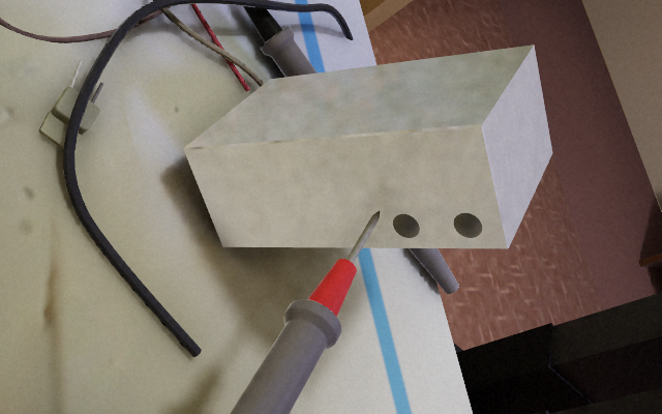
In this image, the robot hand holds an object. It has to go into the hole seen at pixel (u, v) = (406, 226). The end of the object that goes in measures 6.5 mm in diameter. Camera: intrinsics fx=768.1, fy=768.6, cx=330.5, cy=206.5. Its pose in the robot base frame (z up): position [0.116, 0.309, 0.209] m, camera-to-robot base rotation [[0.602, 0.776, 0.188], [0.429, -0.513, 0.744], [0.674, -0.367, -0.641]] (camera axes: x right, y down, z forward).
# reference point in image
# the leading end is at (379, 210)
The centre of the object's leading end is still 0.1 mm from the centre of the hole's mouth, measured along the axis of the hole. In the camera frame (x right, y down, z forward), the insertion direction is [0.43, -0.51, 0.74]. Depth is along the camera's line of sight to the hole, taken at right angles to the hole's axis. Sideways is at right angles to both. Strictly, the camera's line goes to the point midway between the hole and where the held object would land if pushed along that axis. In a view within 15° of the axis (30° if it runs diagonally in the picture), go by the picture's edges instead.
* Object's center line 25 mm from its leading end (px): (341, 274)
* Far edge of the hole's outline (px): (399, 234)
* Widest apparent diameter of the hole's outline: 28 px
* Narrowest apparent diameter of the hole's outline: 22 px
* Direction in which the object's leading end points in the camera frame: [0.42, -0.63, 0.66]
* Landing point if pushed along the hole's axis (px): (380, 209)
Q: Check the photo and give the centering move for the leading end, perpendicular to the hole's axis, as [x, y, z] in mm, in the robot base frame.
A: [7.2, 0.0, 3.7]
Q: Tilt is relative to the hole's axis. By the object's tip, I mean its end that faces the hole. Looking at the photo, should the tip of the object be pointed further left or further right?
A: It should be pointed further right.
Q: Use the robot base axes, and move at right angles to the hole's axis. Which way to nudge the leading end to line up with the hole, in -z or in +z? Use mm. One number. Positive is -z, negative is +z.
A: -3.7
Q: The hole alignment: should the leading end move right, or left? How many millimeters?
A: 8.1 mm right
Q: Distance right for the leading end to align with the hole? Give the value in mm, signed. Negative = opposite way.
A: 8.1
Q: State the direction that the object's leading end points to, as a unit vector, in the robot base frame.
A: [-0.11, 0.99, 0.09]
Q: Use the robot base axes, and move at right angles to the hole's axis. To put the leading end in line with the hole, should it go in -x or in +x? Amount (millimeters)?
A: 7.2 mm +x
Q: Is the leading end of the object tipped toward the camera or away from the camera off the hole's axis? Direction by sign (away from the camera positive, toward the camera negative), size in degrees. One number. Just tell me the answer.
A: -7.0
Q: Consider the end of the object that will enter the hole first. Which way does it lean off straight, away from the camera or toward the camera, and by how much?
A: Toward the camera, 7.0°
